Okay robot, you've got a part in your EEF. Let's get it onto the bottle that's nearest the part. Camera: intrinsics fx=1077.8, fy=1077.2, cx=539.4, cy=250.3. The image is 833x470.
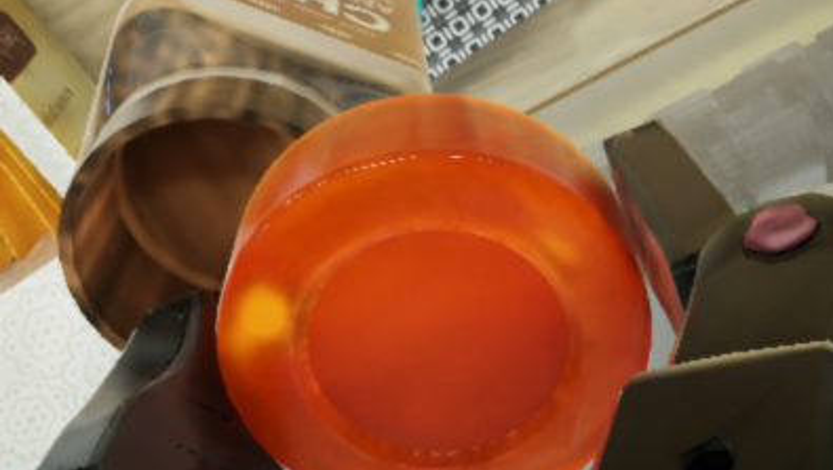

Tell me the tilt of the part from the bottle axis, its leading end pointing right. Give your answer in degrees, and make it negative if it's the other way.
3

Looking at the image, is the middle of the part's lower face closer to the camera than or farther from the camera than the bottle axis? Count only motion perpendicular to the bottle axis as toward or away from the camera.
closer

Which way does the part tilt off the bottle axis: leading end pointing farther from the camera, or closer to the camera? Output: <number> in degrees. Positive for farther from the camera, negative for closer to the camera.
-1

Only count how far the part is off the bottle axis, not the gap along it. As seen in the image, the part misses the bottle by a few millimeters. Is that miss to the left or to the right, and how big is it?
To the right, 24 mm

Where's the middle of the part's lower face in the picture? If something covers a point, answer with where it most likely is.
(438, 281)

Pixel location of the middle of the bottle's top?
(224, 256)

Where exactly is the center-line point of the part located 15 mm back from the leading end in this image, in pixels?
(438, 351)

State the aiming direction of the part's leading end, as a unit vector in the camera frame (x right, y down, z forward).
[-0.09, -0.45, 0.89]

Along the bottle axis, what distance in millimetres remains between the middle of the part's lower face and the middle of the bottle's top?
10 mm

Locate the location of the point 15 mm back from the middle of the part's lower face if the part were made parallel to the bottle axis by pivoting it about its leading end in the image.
(445, 349)

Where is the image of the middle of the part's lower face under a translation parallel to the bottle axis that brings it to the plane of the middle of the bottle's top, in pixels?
(433, 242)

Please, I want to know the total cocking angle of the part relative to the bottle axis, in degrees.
3 deg
